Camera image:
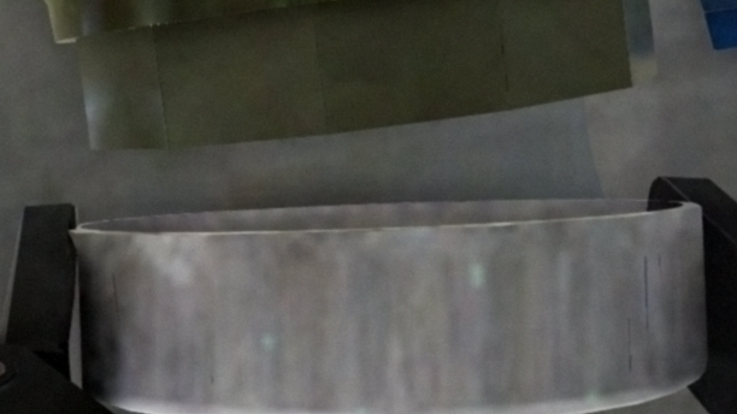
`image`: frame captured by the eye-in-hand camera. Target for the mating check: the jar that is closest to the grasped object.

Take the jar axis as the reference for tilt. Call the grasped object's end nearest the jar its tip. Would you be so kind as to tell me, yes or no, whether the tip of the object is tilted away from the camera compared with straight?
Yes
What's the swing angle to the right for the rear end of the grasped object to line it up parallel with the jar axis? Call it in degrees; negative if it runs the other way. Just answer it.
4.4
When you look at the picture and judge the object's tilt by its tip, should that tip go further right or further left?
The tip should go further left.
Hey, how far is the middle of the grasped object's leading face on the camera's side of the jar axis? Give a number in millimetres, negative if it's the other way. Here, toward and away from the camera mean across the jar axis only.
0.5
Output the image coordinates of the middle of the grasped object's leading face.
x=373, y=212
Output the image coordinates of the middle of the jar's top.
x=363, y=110
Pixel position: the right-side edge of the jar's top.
x=648, y=75
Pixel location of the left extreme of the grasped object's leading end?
x=72, y=223
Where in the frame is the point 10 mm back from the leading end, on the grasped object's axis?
x=377, y=294
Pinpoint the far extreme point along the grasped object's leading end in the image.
x=370, y=203
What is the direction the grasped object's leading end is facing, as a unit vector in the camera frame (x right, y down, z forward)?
[-0.04, -1.00, 0.06]
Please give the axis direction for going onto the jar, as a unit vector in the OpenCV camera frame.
[-0.13, -0.99, -0.04]
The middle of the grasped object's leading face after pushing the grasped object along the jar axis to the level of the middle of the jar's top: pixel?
x=360, y=111
